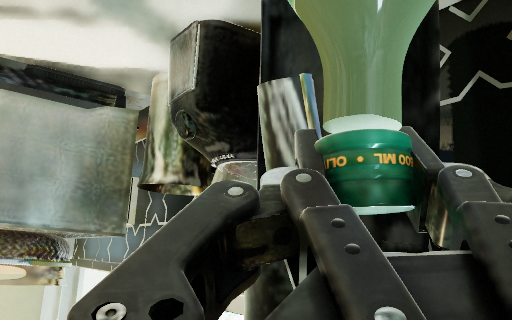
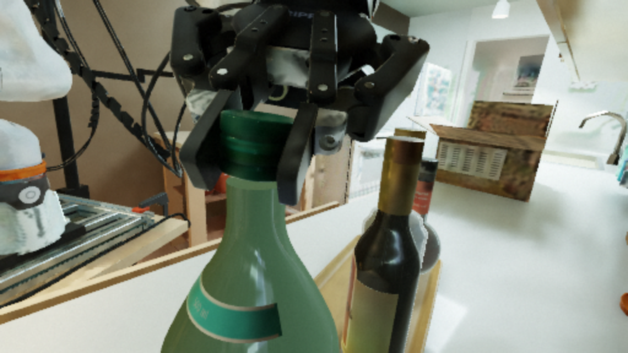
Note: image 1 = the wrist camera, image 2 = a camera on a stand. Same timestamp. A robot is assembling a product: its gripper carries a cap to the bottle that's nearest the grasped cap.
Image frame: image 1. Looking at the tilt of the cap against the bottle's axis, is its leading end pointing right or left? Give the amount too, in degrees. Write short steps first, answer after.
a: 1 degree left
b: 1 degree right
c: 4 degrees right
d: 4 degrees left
Leading end at [361, 140]
20 mm back along its center line: [365, 201]
If it were straight, that would be at [360, 201]
The difference has a component of 5.0 px right
At about 3.23 px/mm, that's 5.0 / 3.23 = 1.5 mm
Its back end leans asin(1.5 / 20) = 4° that way, so its leading end points left
Answer: d
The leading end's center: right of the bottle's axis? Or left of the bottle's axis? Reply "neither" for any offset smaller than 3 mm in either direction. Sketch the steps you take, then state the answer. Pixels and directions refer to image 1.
Leading end at [361, 140], bottle at [361, 127]
Gap along the axis ≈ 4.4 mm
Pushed straight on, it lands at [361, 127]
Its miss has a component of 0.2 px left
Scale that way ≈ 3.12 px/mm
Offset = 0.2 / 3.12 = 0.1 mm
Answer: neither
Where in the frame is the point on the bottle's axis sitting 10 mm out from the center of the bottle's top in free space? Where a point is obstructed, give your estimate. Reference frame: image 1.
[361, 156]
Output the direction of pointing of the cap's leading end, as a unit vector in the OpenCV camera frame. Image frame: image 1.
[-0.02, -0.98, 0.20]
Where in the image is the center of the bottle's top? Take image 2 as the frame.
[256, 180]
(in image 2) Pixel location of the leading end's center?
[256, 170]
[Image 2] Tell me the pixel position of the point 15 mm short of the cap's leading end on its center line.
[260, 135]
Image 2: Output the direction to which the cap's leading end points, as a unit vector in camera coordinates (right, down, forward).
[-0.15, 0.95, 0.29]
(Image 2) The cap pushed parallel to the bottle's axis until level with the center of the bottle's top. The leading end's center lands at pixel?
[256, 180]
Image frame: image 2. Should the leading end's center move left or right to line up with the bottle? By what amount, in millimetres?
0.1 mm right
